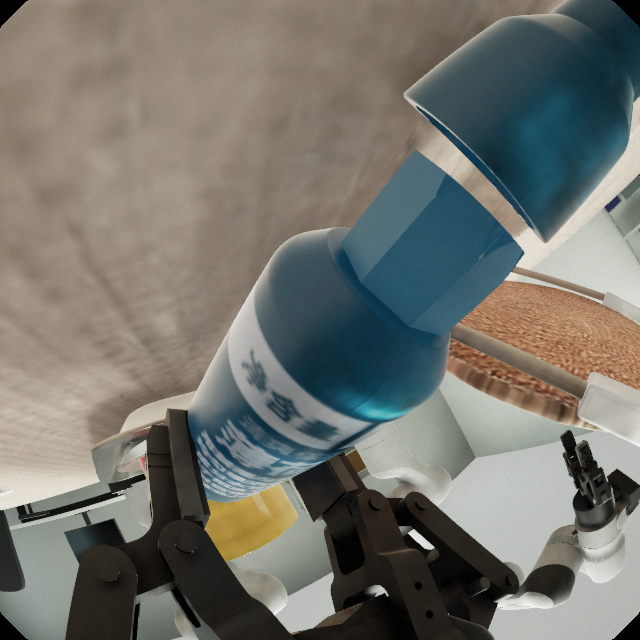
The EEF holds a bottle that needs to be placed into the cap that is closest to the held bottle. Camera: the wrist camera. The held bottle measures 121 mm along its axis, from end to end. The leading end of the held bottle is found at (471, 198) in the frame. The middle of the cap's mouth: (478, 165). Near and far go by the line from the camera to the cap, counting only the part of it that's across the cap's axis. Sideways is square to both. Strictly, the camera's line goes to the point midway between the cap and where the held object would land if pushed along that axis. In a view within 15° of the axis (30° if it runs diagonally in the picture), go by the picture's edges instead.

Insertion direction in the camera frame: [0.56, -0.53, -0.64]
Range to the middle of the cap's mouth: 5.0 cm
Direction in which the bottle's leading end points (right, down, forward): [0.54, -0.62, -0.57]
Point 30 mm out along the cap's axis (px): (358, 279)
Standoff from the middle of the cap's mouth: 0.0046 m
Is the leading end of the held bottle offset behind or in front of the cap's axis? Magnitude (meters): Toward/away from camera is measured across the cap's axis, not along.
Can't tell exactly from this view: somewhere between 0.0020 m in front and 0.0110 m behind. I'd look again from closer, or from another side.
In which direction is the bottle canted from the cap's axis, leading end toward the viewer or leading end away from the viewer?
Away
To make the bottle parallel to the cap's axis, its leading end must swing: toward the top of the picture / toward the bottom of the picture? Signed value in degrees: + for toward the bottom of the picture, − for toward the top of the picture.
5
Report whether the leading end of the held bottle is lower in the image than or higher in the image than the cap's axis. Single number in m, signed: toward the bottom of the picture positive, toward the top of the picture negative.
0.0031
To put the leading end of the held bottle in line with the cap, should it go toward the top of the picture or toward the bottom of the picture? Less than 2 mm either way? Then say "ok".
Up
